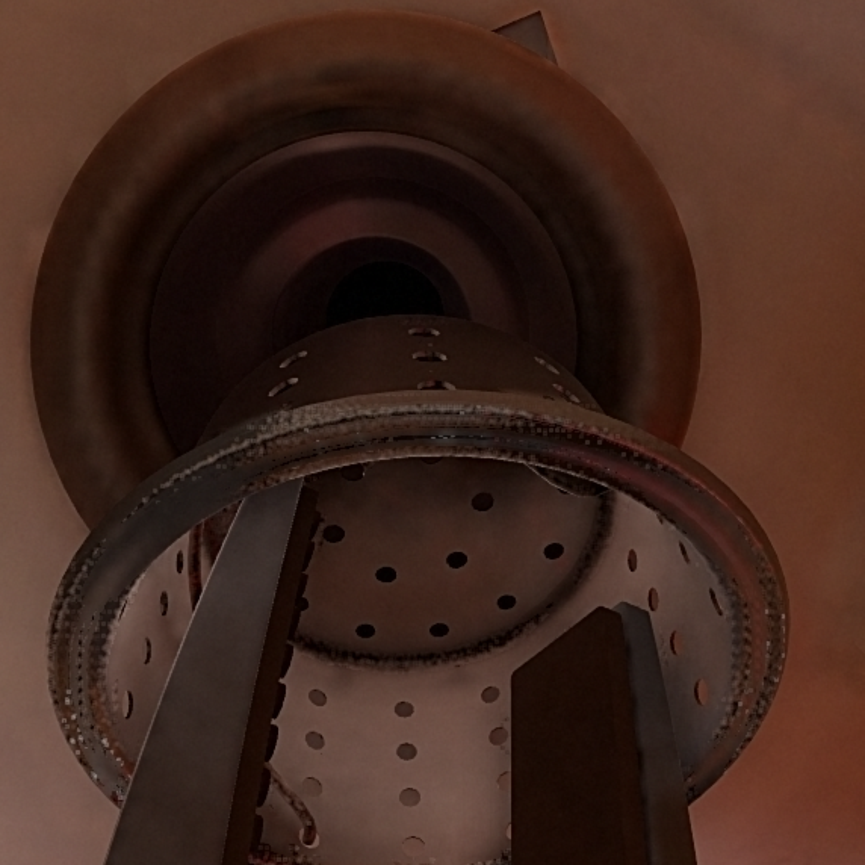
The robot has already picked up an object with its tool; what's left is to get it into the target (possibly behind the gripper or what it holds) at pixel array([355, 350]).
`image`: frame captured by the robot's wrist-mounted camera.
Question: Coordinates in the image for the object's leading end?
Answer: [407, 515]
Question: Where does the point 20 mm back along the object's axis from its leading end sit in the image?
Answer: [414, 608]
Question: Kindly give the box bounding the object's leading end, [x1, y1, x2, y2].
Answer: [196, 310, 614, 661]
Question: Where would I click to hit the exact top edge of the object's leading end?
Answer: [406, 310]
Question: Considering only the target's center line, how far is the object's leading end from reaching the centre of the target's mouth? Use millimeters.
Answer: Hard to tell when looking along the axis: probably 5 to 17 mm. A look from the side would settle it.
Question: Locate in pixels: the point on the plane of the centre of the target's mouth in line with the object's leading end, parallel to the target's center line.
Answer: [406, 496]
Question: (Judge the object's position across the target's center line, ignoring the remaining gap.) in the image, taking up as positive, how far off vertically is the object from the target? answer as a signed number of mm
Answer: -24 mm
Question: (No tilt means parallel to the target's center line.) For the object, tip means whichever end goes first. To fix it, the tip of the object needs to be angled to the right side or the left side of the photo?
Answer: It needs to be angled to the right side.
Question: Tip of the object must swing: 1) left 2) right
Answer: 2
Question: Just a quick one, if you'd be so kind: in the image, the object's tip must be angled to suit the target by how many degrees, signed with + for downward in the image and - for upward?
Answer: +17°
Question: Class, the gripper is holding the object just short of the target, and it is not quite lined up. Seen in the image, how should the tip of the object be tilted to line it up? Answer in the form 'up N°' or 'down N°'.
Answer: down 17°
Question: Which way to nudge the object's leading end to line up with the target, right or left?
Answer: Left
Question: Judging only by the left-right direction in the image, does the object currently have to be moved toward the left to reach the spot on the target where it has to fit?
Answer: Yes
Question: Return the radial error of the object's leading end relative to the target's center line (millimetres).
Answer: 25
